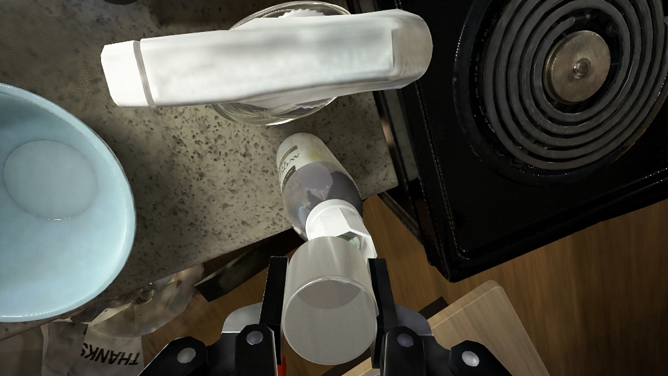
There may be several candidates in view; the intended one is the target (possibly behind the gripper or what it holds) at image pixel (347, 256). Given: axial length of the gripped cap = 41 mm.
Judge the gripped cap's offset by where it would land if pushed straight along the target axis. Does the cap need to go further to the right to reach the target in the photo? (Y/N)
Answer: Y
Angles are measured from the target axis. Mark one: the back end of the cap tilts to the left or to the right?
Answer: left
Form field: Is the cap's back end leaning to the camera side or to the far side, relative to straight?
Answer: The back end leans 10° to the camera side.
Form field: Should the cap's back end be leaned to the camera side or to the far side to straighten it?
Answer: The back end should be leaned 10° to the far side.
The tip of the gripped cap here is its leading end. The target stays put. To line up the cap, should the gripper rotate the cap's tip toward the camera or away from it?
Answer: Rotate the tip 10° toward the camera.
